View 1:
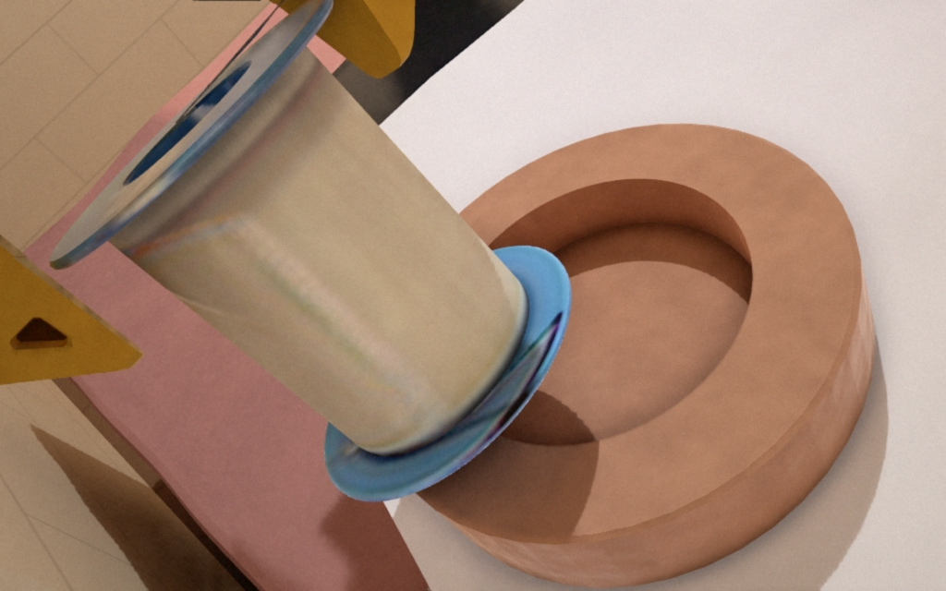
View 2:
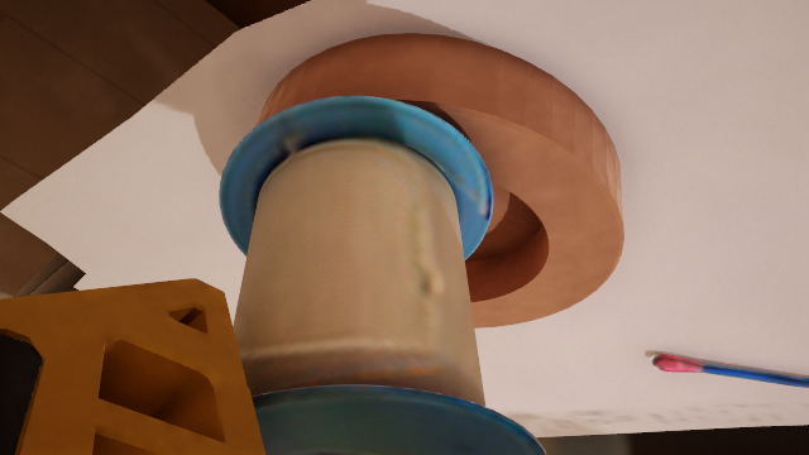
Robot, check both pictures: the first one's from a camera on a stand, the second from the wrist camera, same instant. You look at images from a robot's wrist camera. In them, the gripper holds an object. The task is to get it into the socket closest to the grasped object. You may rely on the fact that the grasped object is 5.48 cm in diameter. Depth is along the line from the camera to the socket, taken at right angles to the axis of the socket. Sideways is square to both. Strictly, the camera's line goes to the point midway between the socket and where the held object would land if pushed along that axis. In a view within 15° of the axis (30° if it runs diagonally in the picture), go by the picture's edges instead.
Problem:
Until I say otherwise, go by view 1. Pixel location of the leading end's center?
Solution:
(443,365)
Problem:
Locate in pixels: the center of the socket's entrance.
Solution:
(583,298)
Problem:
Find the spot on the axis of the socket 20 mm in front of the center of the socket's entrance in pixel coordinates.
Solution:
(540,228)
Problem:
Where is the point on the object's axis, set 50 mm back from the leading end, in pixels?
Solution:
(228,160)
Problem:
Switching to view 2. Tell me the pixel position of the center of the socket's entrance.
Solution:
(422,243)
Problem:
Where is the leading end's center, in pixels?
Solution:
(358,210)
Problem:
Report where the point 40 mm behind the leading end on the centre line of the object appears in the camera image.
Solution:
(354,383)
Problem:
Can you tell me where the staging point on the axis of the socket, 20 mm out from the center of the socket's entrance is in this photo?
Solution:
(409,316)
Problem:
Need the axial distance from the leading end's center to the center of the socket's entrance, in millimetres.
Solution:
10.0 mm
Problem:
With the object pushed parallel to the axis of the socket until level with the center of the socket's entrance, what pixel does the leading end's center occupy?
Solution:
(367,172)
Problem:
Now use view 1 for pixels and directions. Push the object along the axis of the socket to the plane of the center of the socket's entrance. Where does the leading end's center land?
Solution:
(469,394)
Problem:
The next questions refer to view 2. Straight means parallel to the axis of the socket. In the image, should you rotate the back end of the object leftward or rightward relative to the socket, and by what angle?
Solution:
Leftward, 10°
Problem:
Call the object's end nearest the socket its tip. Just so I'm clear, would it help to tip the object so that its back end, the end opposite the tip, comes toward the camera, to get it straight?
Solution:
No
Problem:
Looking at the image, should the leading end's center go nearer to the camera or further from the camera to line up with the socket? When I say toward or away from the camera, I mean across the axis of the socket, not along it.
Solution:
Further
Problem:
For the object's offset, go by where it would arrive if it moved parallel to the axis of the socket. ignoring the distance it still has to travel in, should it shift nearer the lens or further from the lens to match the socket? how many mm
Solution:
further from the lens, 23.0 mm
